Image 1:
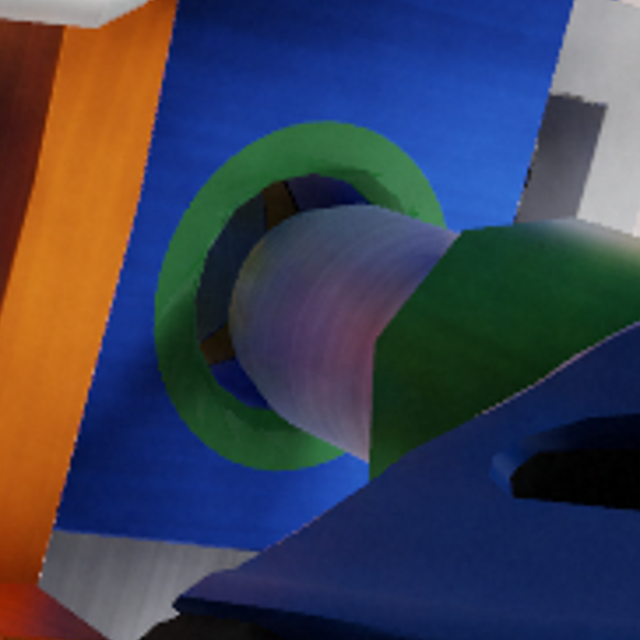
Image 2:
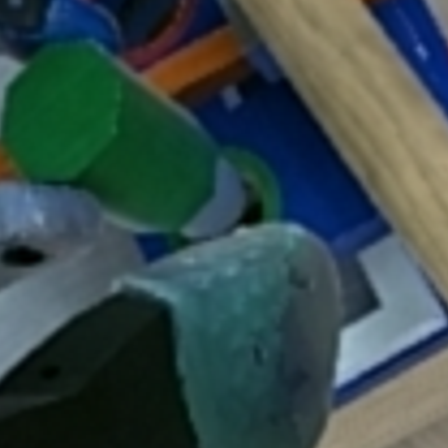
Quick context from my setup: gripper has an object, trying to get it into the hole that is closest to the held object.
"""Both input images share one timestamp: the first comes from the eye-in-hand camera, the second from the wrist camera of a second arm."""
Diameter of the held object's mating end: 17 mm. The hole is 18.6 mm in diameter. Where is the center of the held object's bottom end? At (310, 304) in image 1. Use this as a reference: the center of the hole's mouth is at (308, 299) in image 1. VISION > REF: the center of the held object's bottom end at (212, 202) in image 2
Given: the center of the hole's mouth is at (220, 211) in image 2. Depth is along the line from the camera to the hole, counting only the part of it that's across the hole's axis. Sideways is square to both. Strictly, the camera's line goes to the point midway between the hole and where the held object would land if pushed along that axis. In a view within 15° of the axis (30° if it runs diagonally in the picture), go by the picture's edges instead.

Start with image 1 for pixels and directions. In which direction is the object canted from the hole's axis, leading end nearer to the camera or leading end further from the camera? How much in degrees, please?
1° further
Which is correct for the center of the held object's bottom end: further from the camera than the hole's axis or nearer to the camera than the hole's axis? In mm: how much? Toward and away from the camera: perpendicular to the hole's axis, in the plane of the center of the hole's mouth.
2 mm nearer
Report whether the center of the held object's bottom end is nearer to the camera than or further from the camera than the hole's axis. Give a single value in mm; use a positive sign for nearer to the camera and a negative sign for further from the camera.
2
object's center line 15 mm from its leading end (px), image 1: (429, 354)
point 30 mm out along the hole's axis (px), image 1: (567, 405)
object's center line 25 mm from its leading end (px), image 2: (161, 171)
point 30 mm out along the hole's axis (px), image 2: (159, 176)
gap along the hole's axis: 3 mm
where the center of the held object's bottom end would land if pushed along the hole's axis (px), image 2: (217, 204)
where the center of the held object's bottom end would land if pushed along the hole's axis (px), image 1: (291, 296)
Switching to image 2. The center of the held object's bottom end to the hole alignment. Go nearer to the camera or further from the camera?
nearer
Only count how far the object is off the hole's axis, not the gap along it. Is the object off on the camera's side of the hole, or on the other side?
the other side
